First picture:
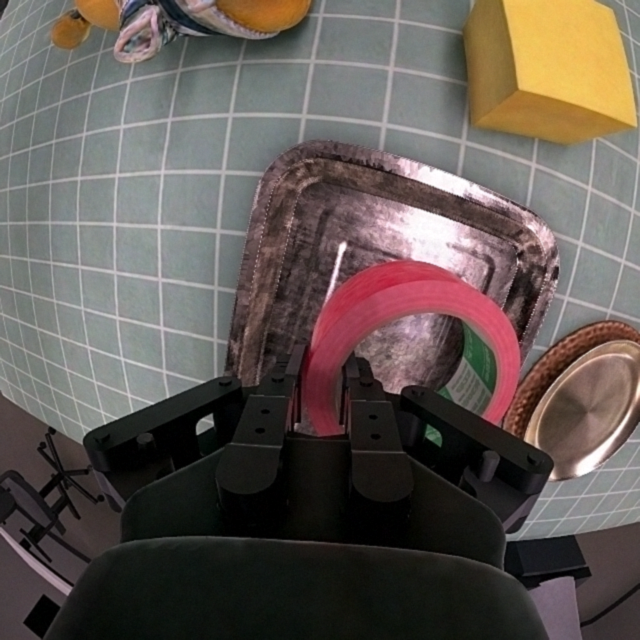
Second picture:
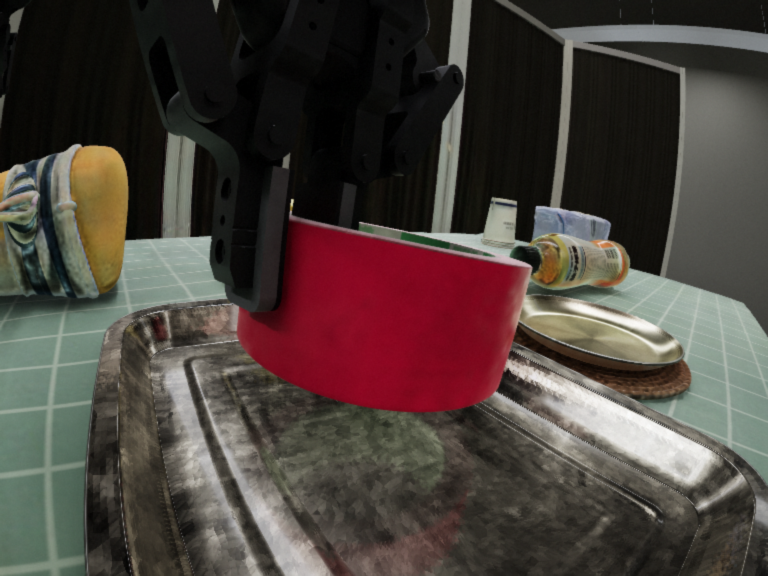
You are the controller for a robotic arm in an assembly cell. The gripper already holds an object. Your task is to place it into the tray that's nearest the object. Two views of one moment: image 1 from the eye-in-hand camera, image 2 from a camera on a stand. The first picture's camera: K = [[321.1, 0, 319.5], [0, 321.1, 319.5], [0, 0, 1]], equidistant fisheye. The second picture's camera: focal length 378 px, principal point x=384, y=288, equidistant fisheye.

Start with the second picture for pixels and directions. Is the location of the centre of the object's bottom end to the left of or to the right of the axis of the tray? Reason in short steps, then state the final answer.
Leading end at x=370, y=343, tray at x=386, y=409
Gap along the axis ≈ 10.9 mm
Pushed straight in, it lands at x=367, y=368
Its miss has a component of 22.8 px to the left
Scale that way ≈ 2.77 px/mm
Offset = 22.8 / 2.77 = 8.2 mm
Final answer: left

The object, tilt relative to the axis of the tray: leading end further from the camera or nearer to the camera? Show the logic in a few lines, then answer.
If it were straight, the object would be seen about 67° from end-on
It's seen about 71° from end-on
Its back end leans 71 - 67 = 4° further from the camera, so its leading end points nearer to the camera
Final answer: nearer

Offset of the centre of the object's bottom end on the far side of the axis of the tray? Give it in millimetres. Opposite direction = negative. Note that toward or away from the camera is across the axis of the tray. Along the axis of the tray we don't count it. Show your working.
The second picture: leading end at x=370, y=343, tray at x=386, y=409
The first picture: leading end at x=402, y=351, tray at x=369, y=378
Let g be the gap along the axis, d the offset away from the second picture's camera, and s the offset to the right in the second picture
s ≈ -8.2 mm
In the second picture it looks 24.5 mm out along the axis: 0.84 g + 0.55 d + 0.02 s = 24.5
In the first picture it looks -15.2 mm out along the axis: 0.49 g - 0.52 d + 0.7 s = -15.2
Solving: g = 10.8 mm, d = 28.4 mm
Final answer: 28.4

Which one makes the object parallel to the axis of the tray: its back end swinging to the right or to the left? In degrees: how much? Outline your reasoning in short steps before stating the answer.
Leading end at x=370, y=343
30 mm back along its center line: x=385, y=267
If it were straight, that would be at x=378, y=267
The difference has a component of 7.6 px to the right
At about 2.74 px/mm, that's 7.6 / 2.74 = 2.8 mm
Its back end leans asin(2.8 / 30) = 5° that way, so its leading end points to the left
Final answer: 5 deg left
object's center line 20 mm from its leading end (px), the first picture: x=409, y=368
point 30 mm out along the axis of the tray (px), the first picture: x=368, y=405
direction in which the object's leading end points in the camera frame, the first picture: [0.04, -0.35, 0.93]
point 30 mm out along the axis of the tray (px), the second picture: x=397, y=325
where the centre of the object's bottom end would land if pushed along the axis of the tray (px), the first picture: x=400, y=343
